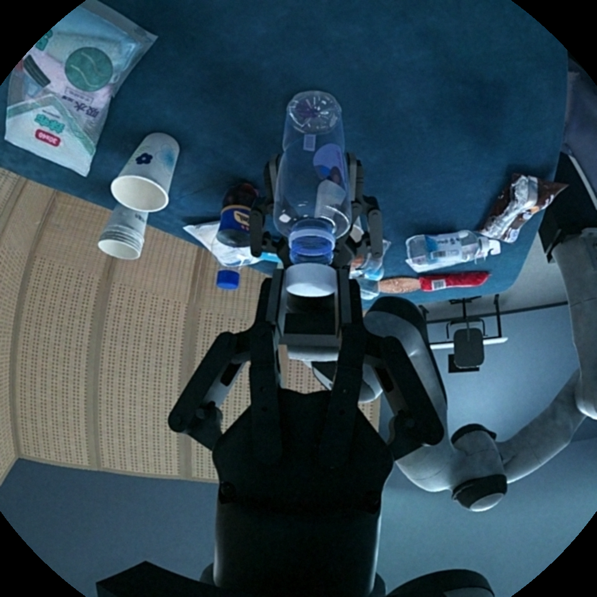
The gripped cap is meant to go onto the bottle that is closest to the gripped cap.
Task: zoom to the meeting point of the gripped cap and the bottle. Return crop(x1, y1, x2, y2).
crop(270, 210, 370, 310)
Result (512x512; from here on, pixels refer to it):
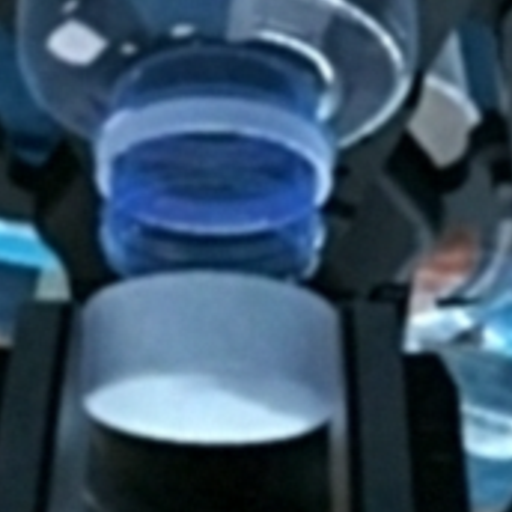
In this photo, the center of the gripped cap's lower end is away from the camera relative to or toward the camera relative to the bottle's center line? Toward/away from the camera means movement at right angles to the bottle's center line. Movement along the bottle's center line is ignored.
toward
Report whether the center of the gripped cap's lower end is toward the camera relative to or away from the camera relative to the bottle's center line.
toward
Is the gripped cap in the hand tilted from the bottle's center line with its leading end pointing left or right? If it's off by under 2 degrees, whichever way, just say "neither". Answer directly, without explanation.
neither
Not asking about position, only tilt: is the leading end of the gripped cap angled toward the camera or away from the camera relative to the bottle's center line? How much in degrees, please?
1 degree toward
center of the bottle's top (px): (211, 260)
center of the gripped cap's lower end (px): (210, 319)
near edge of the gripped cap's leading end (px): (212, 271)
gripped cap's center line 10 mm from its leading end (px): (208, 396)
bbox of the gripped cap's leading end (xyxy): [83, 271, 338, 358]
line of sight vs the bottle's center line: 66 degrees
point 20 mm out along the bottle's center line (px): (206, 406)
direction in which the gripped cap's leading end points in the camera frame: [0.05, -0.97, 0.24]
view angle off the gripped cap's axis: 70 degrees
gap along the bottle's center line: 10.6 mm
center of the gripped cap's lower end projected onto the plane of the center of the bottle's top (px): (213, 241)
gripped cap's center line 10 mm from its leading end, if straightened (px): (208, 396)
